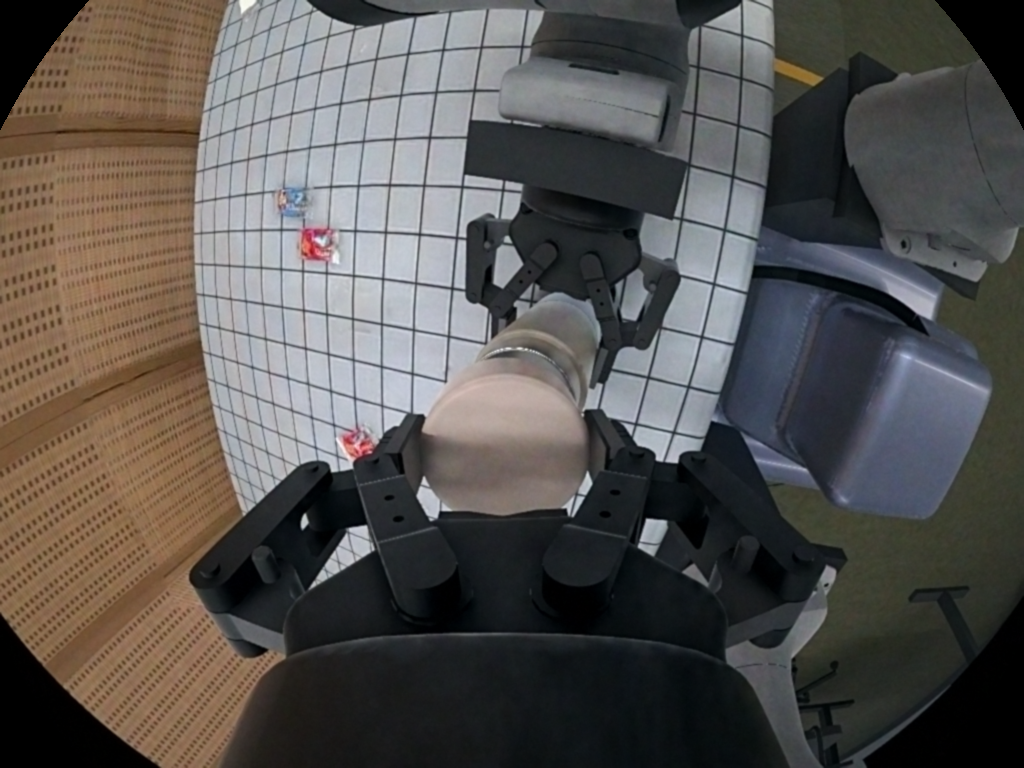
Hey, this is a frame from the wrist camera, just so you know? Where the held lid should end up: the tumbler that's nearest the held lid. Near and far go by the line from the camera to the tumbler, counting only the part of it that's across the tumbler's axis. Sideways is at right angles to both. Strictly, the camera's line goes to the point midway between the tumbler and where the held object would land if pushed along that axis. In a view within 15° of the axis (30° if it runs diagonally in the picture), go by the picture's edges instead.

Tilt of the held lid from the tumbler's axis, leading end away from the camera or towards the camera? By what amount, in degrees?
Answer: 11° away

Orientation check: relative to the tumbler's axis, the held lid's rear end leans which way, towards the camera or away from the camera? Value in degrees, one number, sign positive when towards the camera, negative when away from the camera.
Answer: 11

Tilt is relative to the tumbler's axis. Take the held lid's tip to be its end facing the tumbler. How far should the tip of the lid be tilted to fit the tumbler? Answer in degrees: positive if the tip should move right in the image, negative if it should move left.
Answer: +12°

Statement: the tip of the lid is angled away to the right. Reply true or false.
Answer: false
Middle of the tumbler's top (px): (518, 402)
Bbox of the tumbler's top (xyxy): [463, 346, 576, 453]
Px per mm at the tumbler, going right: 2.1
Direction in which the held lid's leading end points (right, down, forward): [-0.02, -0.30, 0.95]
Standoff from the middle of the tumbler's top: 29.2 mm
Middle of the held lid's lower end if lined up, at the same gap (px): (501, 430)
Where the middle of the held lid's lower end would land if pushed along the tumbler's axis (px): (521, 403)
